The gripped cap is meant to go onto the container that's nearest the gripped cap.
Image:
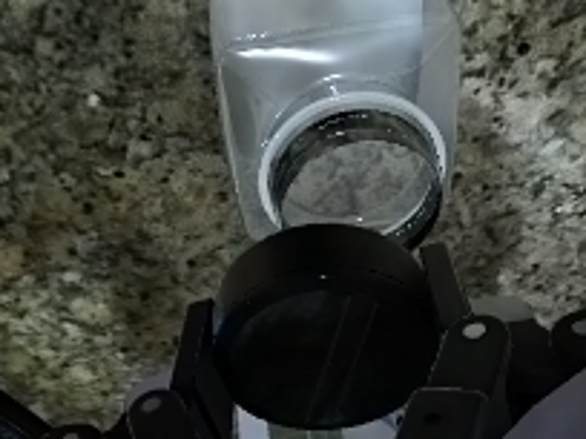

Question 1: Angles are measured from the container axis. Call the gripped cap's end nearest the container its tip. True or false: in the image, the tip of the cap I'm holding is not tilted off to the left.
True

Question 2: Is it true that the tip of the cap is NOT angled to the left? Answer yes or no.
yes

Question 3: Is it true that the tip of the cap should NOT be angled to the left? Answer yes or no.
no

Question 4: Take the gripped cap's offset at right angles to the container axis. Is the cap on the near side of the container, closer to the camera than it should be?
No

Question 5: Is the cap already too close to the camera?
No

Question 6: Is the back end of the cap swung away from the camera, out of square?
No

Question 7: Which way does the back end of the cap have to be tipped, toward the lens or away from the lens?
Away from the lens

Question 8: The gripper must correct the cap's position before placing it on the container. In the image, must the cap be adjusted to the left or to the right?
To the right

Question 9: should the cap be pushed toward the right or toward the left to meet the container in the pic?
toward the right

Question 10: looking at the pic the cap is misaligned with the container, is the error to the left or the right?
to the left
